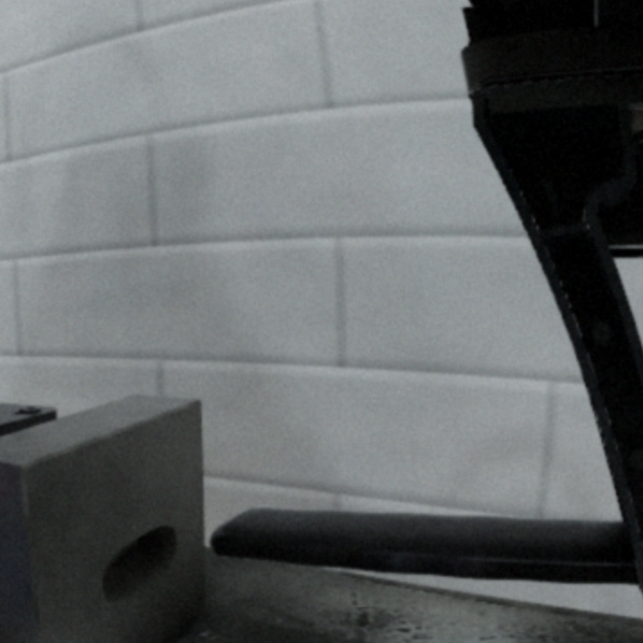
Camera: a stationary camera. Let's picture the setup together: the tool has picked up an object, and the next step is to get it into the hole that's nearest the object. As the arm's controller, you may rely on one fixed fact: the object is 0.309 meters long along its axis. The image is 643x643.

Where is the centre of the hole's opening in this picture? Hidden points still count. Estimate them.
[142, 562]

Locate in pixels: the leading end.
[227, 529]

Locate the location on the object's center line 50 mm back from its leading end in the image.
[478, 545]

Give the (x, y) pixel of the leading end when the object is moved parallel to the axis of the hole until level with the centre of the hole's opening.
[165, 517]

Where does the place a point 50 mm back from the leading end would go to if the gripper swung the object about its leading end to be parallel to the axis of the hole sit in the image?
[475, 575]

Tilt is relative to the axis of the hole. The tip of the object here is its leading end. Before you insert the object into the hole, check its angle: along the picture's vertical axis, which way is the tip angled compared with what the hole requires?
Down

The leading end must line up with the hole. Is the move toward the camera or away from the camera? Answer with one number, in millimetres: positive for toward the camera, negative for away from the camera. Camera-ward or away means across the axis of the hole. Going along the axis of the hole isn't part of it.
5.0
